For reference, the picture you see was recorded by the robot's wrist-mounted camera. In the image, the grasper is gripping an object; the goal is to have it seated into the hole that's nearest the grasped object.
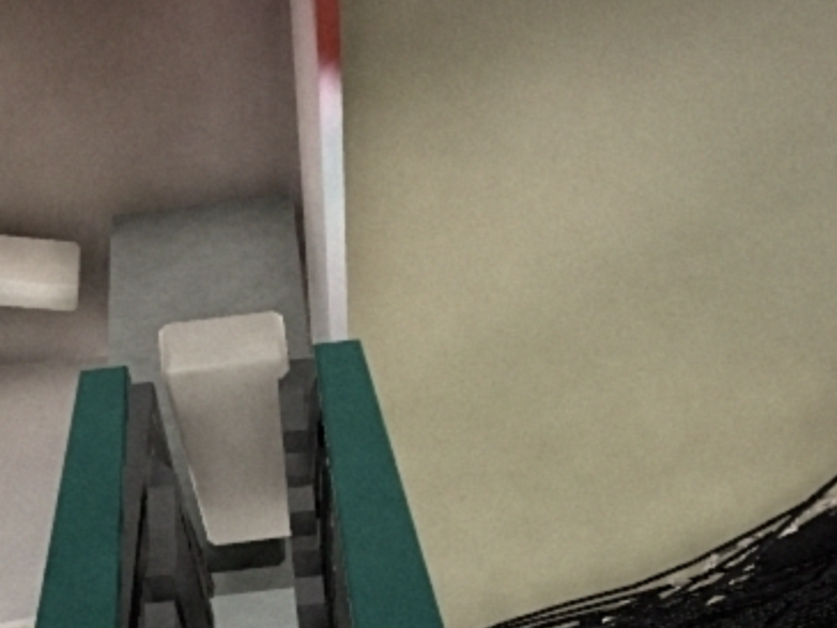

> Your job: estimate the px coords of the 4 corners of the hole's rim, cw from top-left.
[183, 525], [282, 514], [286, 564], [184, 576]
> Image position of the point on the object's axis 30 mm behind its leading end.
[225, 355]
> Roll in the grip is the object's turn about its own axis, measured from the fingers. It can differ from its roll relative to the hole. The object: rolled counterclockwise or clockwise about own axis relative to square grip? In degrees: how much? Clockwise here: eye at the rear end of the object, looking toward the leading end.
Counterclockwise, 1°
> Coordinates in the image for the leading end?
[255, 520]
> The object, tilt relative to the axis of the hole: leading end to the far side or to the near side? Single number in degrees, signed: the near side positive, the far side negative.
-5
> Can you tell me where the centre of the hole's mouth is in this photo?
[234, 544]
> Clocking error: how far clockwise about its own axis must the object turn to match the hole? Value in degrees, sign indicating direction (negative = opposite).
+1
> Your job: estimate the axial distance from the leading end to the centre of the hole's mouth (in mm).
7.4 mm
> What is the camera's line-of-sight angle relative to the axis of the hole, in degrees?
32°
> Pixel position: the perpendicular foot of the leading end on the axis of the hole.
[225, 510]
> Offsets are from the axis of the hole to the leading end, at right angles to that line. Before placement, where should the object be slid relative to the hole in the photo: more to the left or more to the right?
It should be slid more to the left.
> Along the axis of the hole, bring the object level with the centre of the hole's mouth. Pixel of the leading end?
[262, 554]
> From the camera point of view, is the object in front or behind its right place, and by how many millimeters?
In front, 2.1 mm
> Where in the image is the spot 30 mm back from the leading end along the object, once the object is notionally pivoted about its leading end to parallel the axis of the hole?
[215, 331]
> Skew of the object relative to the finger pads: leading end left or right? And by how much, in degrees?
0°
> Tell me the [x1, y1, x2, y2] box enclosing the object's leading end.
[206, 492, 305, 548]
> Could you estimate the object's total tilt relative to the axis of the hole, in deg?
5°
